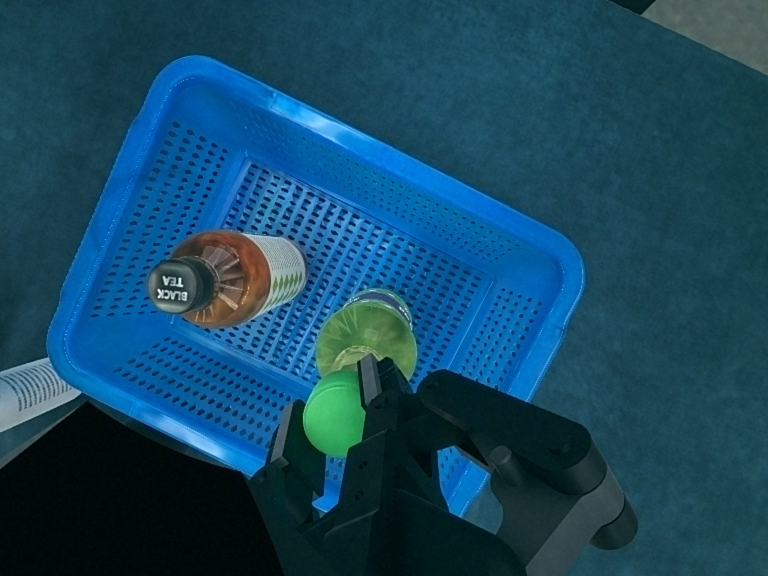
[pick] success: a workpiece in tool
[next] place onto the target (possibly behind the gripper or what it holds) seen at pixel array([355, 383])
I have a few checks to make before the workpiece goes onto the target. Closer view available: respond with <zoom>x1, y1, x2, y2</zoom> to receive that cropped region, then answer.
<zoom>290, 310, 430, 450</zoom>
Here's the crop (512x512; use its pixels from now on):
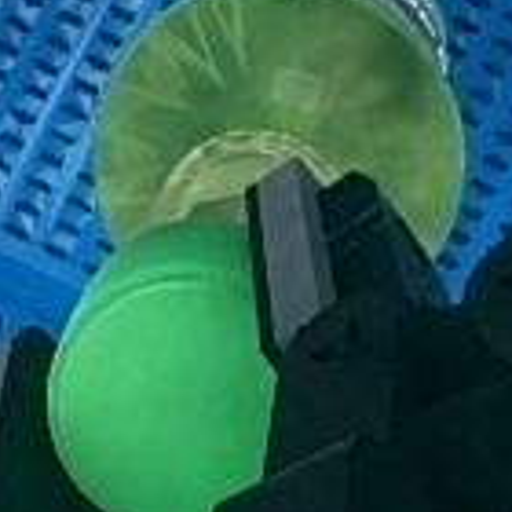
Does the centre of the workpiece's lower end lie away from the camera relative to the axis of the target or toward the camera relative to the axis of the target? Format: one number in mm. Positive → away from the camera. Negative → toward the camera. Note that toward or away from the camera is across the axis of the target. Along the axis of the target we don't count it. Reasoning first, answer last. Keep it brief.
Leading end at (206, 347), target at (240, 268)
Gap along the axis ≈ 38.2 mm
Pushed straight on, it lands at (241, 248)
Its miss has a component of 19.1 px toward the camera
Scale that way ≈ 6.99 px/mm
Offset = 19.1 / 6.99 = 2.7 mm
=> -2.7
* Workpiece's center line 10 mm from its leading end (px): (194, 379)
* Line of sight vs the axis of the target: 19°
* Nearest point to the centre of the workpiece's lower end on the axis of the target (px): (205, 371)
